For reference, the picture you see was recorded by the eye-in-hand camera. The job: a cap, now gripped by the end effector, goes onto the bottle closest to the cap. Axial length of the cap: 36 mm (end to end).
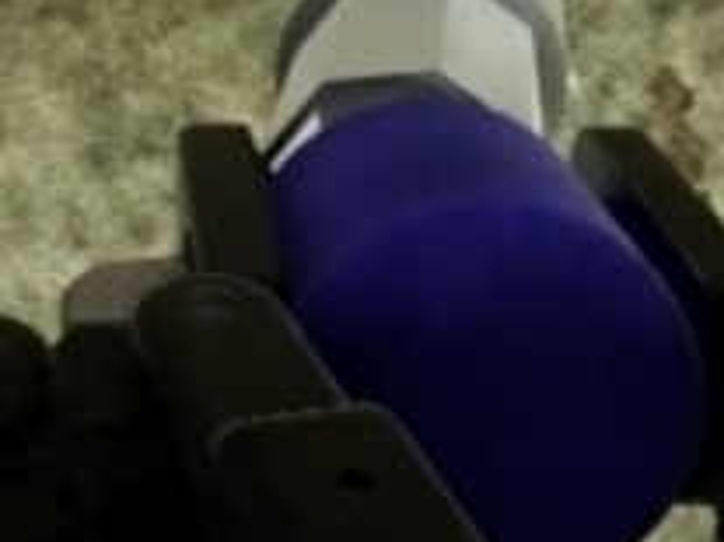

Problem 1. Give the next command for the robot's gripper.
Swing the cap's back end 13° left and 7° away from the camera, pivoting on its leading end. Shift the cap 2.9 mm left and 3.6 mm towards the camera. Then guide it straight on.
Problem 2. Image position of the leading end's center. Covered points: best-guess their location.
[418, 269]
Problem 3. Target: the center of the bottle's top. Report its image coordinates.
[397, 200]
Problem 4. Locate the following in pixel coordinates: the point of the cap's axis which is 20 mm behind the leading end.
[461, 355]
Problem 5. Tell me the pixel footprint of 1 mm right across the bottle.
9.7
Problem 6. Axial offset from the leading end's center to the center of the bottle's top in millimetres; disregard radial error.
7.4 mm
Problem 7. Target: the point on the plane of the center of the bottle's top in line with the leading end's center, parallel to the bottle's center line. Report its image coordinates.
[422, 235]
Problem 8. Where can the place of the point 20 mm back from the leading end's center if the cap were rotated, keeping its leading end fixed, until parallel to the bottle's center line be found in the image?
[406, 375]
